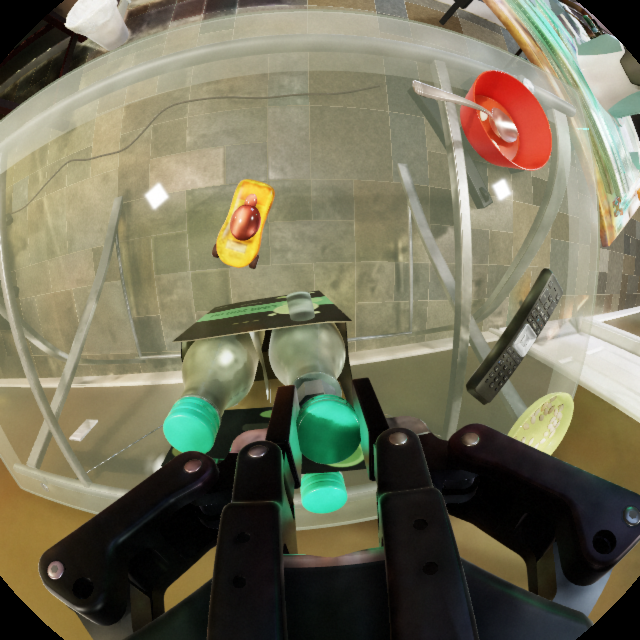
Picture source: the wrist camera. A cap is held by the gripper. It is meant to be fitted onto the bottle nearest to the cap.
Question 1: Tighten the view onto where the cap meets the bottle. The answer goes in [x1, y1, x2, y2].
[270, 360, 390, 480]
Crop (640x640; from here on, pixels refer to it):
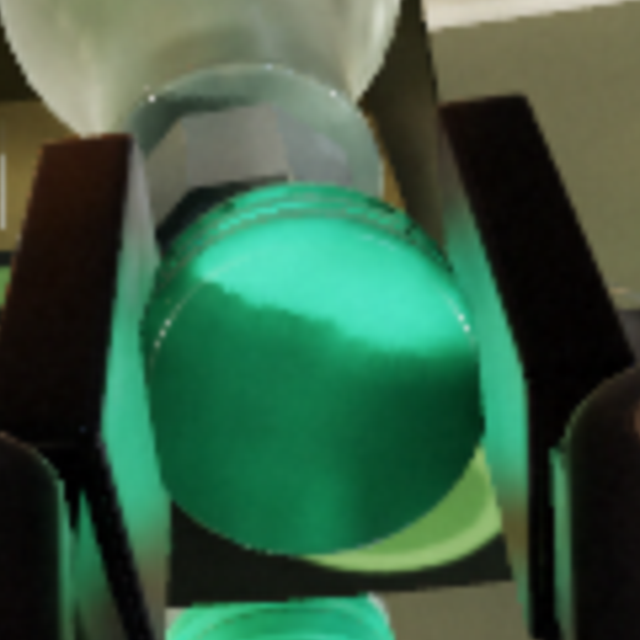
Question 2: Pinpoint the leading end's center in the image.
(303, 337)
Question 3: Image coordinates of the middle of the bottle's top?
(256, 278)
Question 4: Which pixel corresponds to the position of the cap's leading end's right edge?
(463, 304)
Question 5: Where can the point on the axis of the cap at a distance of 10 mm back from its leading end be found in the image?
(308, 374)
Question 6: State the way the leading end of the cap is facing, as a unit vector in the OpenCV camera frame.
[-0.01, 0.09, 1.00]
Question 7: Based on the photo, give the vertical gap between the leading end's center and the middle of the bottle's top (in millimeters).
6.0
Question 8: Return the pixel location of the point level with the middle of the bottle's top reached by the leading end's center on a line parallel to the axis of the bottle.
(293, 294)
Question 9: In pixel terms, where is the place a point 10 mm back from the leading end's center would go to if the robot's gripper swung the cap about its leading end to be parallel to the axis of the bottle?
(320, 417)
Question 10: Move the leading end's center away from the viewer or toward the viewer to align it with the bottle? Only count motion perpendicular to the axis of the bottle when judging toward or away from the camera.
Toward
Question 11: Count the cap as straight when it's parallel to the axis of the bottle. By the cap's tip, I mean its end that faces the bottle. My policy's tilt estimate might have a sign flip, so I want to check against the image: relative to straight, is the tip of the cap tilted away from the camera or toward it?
The tip is tilted away from the camera.
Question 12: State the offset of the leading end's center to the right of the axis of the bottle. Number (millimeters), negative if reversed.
2.7
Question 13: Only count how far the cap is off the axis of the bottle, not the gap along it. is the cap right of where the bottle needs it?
yes
